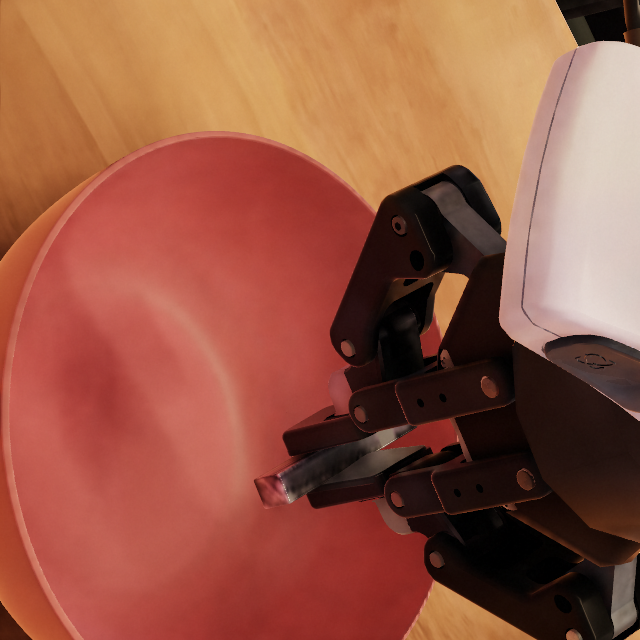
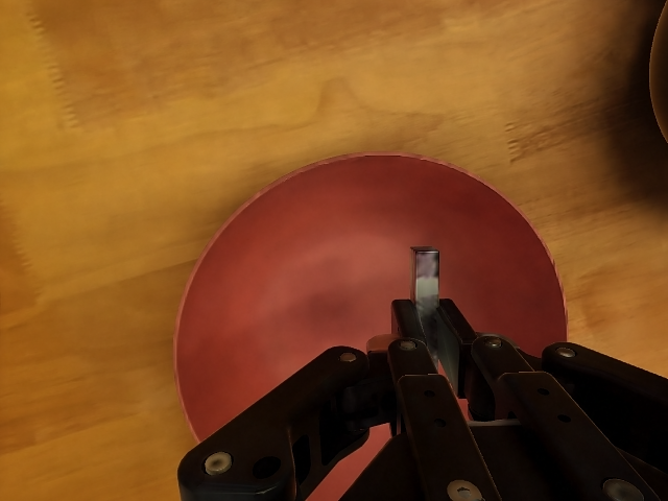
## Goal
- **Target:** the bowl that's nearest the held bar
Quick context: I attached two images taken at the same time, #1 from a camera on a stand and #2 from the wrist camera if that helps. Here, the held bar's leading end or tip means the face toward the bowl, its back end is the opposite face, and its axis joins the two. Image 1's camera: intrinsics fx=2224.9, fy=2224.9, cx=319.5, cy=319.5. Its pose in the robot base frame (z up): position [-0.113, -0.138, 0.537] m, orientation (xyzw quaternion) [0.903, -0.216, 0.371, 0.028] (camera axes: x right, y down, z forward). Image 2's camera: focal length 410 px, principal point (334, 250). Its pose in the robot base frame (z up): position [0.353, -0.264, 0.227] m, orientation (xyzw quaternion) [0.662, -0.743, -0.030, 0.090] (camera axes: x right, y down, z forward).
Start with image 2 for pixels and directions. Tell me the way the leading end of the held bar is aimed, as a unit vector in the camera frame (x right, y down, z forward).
[-0.02, -0.15, 0.99]
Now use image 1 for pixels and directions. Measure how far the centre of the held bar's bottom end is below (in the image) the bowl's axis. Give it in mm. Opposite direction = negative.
10.0
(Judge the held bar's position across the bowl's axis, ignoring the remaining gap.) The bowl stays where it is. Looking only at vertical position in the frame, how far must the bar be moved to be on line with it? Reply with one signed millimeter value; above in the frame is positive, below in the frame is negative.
+10.0 mm
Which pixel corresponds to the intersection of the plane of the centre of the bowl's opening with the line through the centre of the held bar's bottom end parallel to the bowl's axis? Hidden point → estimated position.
(316, 456)
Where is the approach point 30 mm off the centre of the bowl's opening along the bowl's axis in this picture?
(325, 420)
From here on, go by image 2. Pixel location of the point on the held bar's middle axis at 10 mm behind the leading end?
(426, 322)
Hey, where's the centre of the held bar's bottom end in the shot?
(420, 314)
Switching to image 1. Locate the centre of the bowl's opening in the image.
(252, 428)
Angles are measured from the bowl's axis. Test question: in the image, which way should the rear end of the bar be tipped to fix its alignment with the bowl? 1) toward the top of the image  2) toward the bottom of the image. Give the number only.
2
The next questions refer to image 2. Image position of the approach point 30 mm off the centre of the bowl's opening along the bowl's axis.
(397, 393)
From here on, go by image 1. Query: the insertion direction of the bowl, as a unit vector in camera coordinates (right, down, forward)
[-0.68, 0.11, 0.72]
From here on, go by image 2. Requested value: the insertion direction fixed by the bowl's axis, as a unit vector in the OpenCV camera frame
[-0.09, -0.16, 0.98]
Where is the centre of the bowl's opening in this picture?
(380, 357)
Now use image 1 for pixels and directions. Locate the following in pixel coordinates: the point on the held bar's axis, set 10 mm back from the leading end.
(347, 451)
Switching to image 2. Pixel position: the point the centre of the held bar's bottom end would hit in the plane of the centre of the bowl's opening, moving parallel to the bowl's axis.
(418, 312)
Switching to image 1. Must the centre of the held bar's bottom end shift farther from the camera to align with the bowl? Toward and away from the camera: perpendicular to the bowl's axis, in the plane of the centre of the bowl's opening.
no
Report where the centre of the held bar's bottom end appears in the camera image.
(323, 456)
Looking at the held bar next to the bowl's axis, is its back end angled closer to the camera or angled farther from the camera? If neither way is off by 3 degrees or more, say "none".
none
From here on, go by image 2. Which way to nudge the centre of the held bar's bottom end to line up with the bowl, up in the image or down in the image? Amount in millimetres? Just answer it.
19.6 mm down
